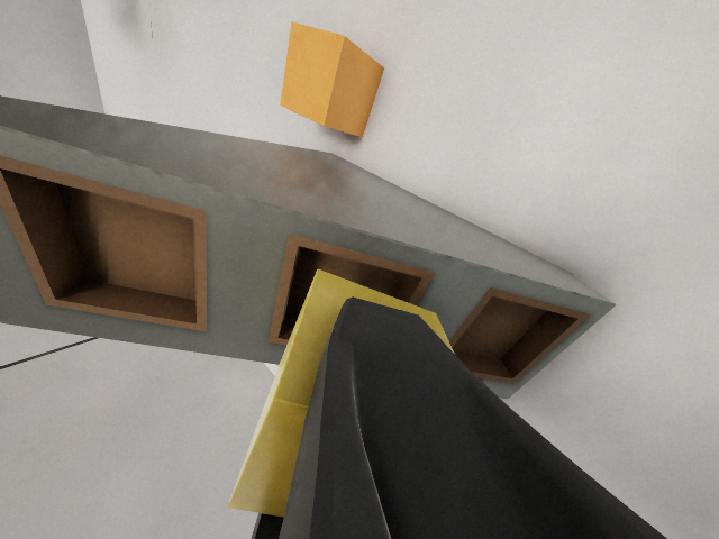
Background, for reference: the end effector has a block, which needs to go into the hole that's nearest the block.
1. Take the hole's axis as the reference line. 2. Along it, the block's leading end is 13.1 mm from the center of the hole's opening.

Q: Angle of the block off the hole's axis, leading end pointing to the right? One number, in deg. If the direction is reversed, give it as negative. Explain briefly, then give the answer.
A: Leading end at (354, 336)
10 mm back along its center line: (353, 360)
If it were straight, that would be at (355, 362)
The difference has a component of 1.8 px to the left
At about 3.28 px/mm, that's 1.8 / 3.28 = 0.5 mm
Its tail end leans asin(0.5 / 10) = 3° that way, so its leading end points to the right
Answer: 3

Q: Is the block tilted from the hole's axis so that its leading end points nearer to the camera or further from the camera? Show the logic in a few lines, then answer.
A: Leading end at (354, 336)
10 mm back along its center line: (353, 360)
If it were straight, that would be at (355, 362)
The difference has a component of 1.7 px nearer to the camera
At about 2.09 px/mm, that's 1.7 / 2.09 = 0.8 mm
Its tail end leans asin(0.8 / 10) = 5° that way, so its leading end points further from the camera
Answer: further

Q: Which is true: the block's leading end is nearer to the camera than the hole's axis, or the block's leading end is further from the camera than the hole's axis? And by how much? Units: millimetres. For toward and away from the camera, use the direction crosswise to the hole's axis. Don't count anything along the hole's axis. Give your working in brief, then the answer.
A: Leading end at (354, 336), hole at (345, 310)
Gap along the axis ≈ 13.1 mm
Pushed straight in, it lands at (353, 310)
Its miss has a component of 0.9 px further from the camera
Scale that way ≈ 1.95 px/mm
Offset = 0.9 / 1.95 = 0.5 mm
Answer: 0.5 mm further

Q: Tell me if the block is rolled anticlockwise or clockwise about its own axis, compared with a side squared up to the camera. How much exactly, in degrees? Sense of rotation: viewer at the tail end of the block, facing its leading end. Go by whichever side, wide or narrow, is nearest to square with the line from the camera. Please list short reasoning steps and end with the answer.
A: Across its leading end, its midline runs from (297, 318) to (406, 353)
Square to the camera, that would run from (295, 335) to (413, 338)
So it's rolled about 22° clockwise
Answer: 22° clockwise

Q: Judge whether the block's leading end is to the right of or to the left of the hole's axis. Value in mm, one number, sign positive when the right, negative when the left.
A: 3.1

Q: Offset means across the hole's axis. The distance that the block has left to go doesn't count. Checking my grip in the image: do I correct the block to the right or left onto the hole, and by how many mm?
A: Left, 3.1 mm

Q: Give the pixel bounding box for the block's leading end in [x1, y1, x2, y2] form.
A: [281, 268, 436, 387]

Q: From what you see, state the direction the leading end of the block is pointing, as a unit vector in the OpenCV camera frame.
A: [0.00, -0.46, 0.89]
